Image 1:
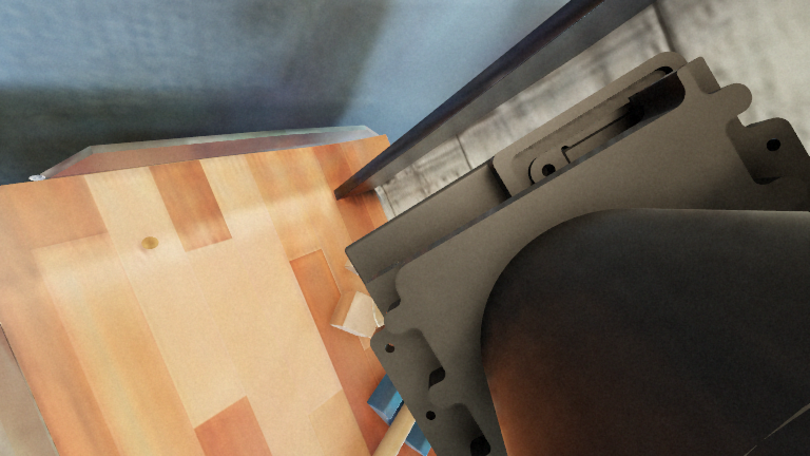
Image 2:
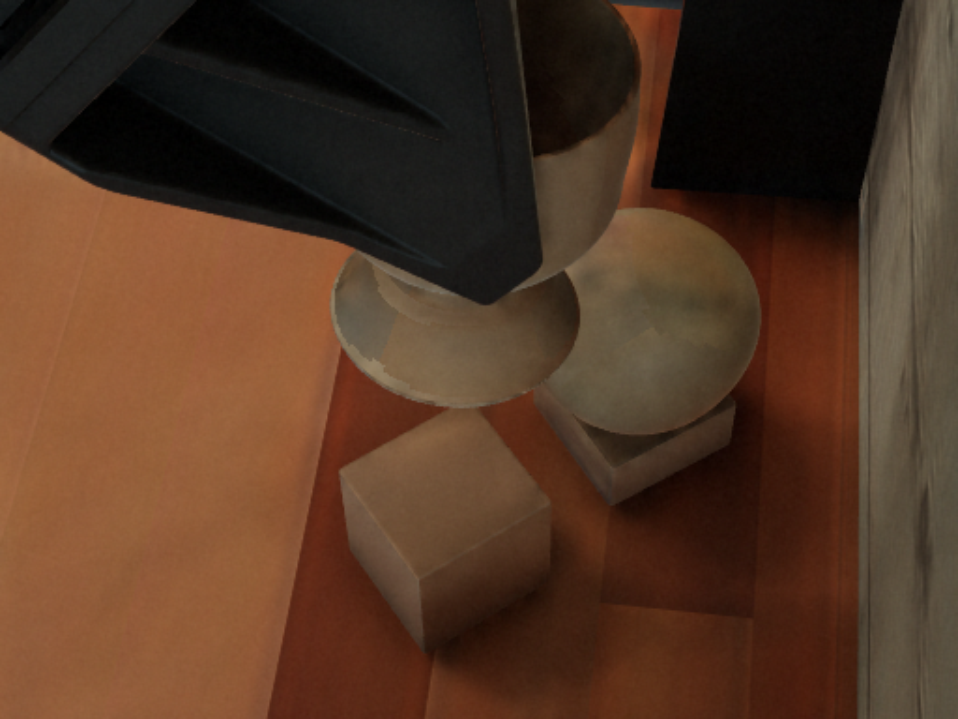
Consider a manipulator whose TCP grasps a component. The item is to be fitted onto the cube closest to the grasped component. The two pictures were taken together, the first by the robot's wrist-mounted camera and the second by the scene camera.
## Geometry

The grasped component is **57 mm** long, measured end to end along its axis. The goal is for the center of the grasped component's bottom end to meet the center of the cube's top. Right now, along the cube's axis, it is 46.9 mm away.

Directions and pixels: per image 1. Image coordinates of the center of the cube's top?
(364, 314)

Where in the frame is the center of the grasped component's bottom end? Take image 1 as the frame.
(397, 307)

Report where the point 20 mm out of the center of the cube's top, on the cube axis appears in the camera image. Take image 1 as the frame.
(376, 314)

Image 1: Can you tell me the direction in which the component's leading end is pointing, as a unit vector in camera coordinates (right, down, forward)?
[-0.59, 0.35, 0.73]

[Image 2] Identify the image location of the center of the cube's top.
(443, 485)

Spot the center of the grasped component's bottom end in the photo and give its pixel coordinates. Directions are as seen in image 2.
(454, 315)

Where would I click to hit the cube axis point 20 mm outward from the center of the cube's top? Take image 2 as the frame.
(440, 425)

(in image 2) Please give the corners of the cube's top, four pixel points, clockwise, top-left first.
(336, 466), (470, 395), (552, 503), (415, 580)

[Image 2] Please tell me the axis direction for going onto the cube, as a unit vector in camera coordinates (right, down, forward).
[0.02, 0.57, 0.82]

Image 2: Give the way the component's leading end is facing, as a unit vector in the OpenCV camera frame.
[-0.07, 0.65, 0.76]

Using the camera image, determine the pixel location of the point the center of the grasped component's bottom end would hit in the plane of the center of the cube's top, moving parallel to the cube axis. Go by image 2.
(461, 465)

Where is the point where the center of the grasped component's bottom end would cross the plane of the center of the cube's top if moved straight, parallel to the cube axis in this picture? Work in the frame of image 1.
(365, 307)

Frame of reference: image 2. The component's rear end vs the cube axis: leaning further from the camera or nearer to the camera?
further

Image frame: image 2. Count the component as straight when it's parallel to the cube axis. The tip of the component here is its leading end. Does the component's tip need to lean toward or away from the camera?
It needs to lean away from the camera.

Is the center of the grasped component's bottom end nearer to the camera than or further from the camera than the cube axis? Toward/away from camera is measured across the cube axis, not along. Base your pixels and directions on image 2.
further

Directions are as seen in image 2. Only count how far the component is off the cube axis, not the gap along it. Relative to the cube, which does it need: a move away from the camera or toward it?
toward

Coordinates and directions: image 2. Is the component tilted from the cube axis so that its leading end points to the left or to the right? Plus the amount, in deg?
left, 5°

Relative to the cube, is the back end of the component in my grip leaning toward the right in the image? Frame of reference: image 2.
Yes
